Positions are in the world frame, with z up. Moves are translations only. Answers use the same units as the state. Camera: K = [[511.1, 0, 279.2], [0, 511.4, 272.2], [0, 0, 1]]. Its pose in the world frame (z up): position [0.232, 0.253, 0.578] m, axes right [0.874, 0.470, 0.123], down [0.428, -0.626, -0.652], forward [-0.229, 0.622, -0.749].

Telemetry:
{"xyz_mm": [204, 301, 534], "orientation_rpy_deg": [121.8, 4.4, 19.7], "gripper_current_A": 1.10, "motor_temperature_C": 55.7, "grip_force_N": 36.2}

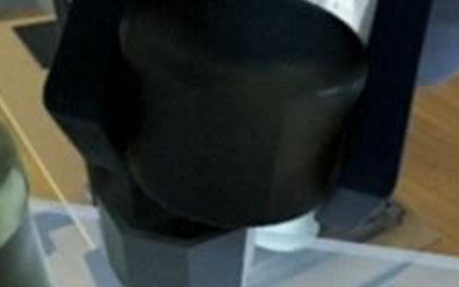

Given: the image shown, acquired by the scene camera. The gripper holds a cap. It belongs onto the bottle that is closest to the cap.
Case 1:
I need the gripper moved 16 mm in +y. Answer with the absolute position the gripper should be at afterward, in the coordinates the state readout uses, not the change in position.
[204, 317, 534]
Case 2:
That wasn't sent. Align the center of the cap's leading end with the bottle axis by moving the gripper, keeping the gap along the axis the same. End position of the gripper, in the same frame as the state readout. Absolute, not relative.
[197, 297, 534]
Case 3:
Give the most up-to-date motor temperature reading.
55.7 C
